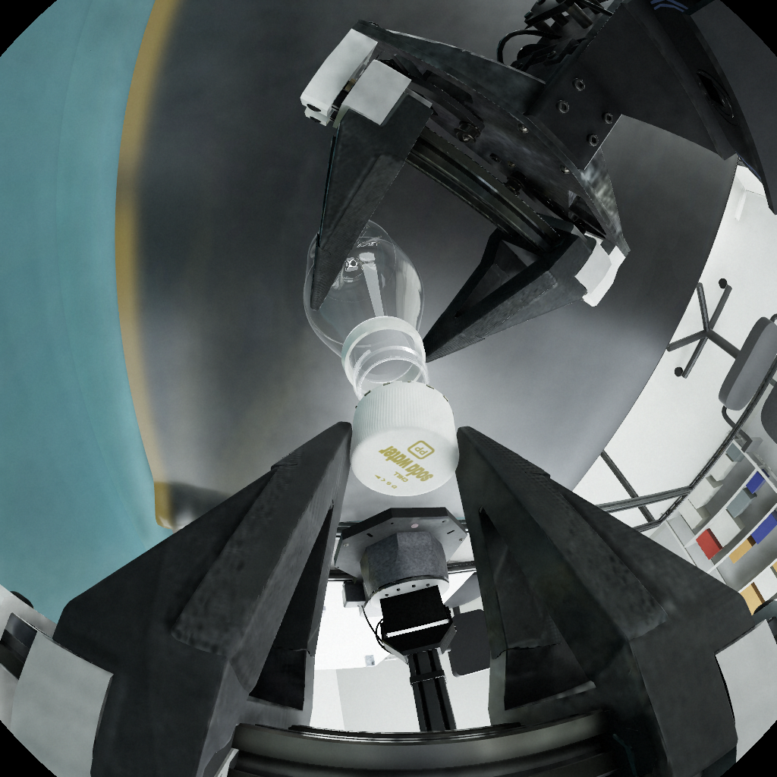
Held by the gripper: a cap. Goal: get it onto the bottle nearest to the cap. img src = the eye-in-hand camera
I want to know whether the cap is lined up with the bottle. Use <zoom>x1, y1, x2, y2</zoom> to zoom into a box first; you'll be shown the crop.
<zoom>290, 340, 480, 530</zoom>
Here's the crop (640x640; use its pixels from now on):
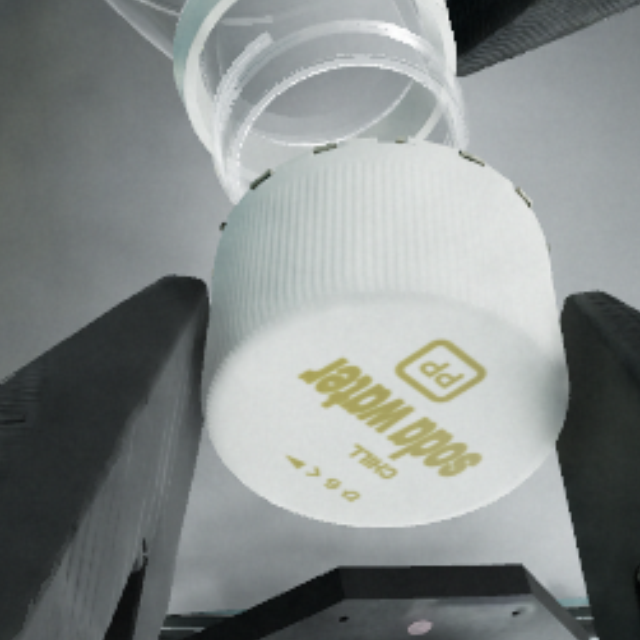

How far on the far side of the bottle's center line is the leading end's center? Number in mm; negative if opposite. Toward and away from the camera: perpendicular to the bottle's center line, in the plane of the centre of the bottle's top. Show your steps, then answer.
Leading end at x=381, y=272, bottle at x=348, y=162
Gap along the axis ≈ 14.1 mm
Pushed straight on, it lands at x=352, y=181
Its miss has a component of 19.2 px away from the camera
Scale that way ≈ 8.03 px/mm
Offset = 19.2 / 8.03 = 2.4 mm
Answer: 2.4

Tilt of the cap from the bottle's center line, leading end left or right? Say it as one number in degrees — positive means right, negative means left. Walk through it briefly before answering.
Leading end at x=381, y=272
10 mm back along its center line: x=383, y=351
If it were straight, that would be at x=405, y=348
The difference has a component of 21.9 px left
At about 11.85 px/mm, that's 21.9 / 11.85 = 1.8 mm
Its back end leans asin(1.8 / 10) = 10° that way, so its leading end points right
Answer: 10

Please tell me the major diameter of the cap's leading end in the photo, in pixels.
335

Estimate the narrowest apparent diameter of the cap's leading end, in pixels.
252

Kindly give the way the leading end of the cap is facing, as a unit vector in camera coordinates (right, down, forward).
[0.01, -0.60, 0.80]

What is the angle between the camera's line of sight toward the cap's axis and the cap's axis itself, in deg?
42

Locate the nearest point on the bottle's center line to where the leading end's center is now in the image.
x=378, y=252
